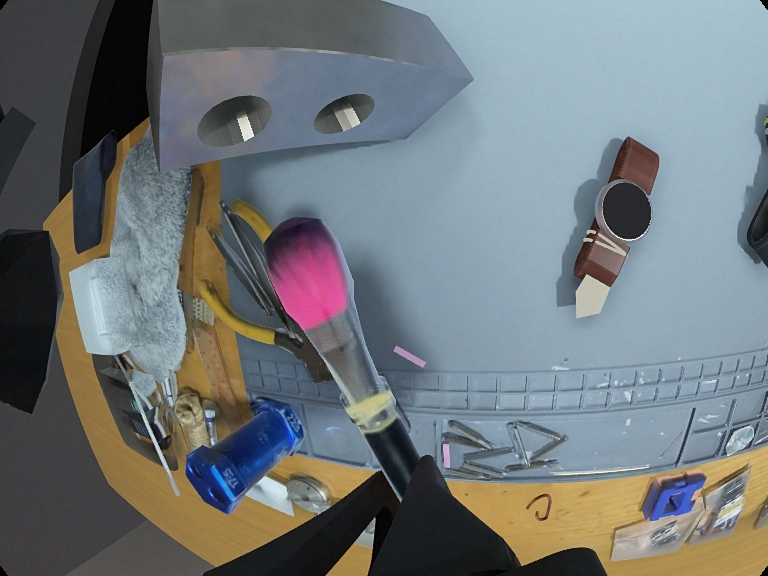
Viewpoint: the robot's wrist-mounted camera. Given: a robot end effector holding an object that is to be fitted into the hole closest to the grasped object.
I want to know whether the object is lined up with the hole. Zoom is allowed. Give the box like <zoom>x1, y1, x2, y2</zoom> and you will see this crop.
<zoom>50, 0, 520, 470</zoom>
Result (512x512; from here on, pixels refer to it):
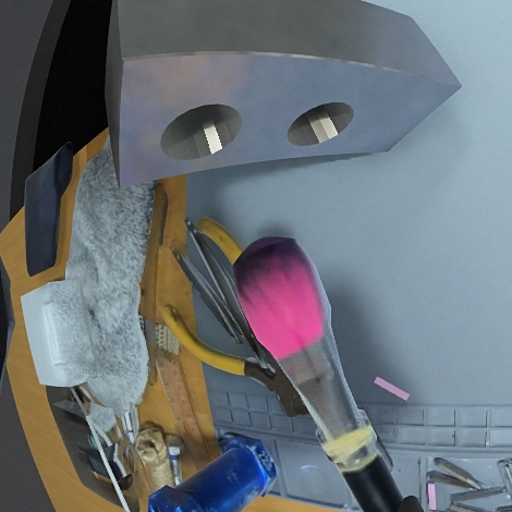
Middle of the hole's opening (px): (202, 133)
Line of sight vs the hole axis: 53.2 degrees
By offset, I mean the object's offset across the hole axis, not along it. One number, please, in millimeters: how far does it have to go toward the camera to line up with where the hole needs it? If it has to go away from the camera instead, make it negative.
+9.8 mm
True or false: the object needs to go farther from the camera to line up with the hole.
False
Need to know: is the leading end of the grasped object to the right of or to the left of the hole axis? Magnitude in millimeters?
4.8 mm right
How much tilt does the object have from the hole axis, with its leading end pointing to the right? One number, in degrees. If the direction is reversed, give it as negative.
-0.6
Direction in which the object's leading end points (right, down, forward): [-0.39, -0.91, -0.10]
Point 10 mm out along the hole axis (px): (210, 161)
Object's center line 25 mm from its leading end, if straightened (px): (294, 325)
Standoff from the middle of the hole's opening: 33.9 mm
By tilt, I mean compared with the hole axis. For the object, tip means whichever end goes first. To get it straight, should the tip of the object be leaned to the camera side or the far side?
Lean it 6.1° to the far side.
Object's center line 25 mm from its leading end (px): (294, 325)
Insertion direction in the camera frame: [-0.40, -0.91, 0.00]
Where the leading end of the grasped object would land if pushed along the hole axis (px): (223, 145)
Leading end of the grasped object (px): (259, 241)
